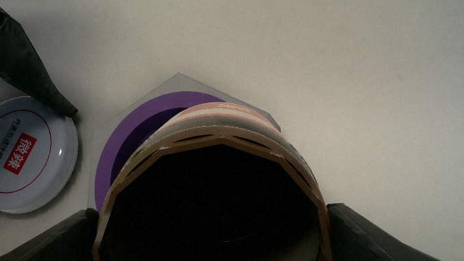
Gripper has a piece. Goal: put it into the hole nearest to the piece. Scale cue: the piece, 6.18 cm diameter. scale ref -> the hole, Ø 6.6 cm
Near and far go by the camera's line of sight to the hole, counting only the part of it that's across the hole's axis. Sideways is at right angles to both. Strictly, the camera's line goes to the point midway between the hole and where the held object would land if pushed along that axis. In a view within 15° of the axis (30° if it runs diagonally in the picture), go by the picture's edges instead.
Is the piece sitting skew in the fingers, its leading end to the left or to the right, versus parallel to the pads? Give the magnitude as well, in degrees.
1 degree left
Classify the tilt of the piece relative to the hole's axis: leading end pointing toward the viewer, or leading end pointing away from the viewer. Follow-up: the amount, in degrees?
26 degrees away
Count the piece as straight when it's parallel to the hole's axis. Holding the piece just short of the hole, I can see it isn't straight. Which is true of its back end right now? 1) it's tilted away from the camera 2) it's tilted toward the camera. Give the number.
2
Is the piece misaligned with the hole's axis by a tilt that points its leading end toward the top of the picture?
yes
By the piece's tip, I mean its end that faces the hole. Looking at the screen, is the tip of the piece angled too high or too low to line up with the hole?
Too high
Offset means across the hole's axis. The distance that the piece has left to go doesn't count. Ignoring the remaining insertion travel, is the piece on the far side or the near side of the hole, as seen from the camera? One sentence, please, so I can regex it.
It is on the near side.
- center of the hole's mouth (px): (175, 176)
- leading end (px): (218, 175)
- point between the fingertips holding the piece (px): (214, 196)
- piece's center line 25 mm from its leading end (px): (218, 189)
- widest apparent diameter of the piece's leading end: 141 px
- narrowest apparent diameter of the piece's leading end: 138 px
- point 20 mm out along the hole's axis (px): (157, 167)
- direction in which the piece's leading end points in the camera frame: [-0.06, -0.07, 1.00]
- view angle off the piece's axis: 11 degrees
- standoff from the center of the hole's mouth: 15 mm
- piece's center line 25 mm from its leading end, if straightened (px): (197, 163)
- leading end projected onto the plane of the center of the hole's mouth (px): (229, 181)
